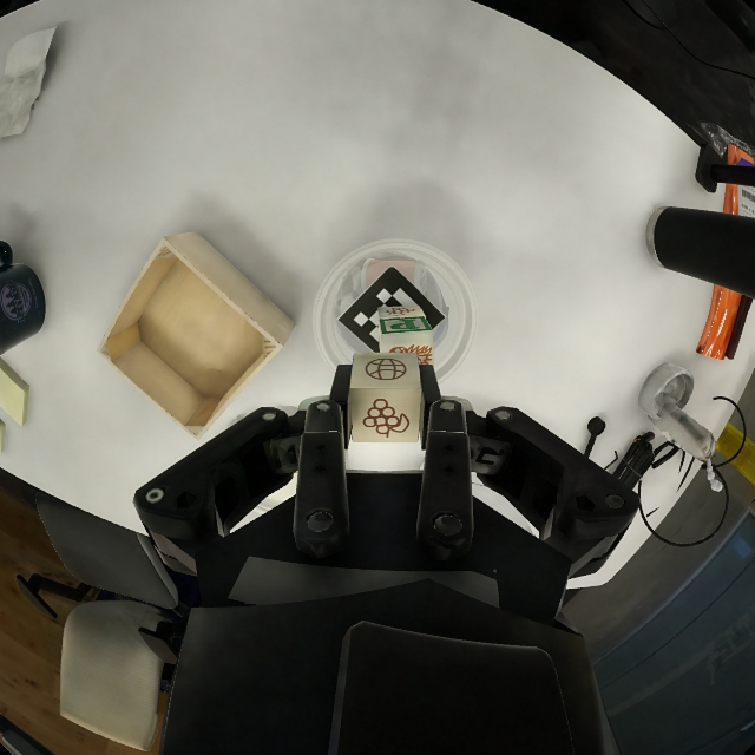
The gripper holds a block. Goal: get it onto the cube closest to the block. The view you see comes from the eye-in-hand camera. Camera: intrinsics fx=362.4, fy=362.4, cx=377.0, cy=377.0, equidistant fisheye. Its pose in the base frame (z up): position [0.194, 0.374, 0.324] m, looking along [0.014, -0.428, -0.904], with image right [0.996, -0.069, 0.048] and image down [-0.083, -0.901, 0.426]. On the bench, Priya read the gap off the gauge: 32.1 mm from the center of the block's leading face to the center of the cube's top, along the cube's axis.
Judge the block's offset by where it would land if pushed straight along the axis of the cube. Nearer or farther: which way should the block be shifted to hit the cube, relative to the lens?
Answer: Farther
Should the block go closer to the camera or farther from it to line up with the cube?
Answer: Farther
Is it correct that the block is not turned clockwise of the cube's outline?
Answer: No
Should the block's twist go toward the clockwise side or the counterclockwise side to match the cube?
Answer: counterclockwise
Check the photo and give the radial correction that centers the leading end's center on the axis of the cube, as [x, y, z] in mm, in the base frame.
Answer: [15.2, -2.7, 0.0]
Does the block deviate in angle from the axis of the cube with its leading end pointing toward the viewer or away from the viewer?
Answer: toward
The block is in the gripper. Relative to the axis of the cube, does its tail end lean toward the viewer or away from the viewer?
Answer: away
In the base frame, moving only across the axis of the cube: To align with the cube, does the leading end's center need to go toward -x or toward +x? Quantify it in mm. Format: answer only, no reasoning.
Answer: 15.2 mm +x
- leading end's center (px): x=385, y=378
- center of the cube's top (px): x=408, y=356
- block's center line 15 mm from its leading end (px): x=385, y=397
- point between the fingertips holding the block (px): x=385, y=383
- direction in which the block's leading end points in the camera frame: [0.01, -0.55, 0.84]
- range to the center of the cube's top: 20.6 cm
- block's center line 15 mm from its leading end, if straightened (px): x=387, y=393
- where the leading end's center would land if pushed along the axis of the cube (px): x=381, y=354
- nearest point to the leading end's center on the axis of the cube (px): x=416, y=381
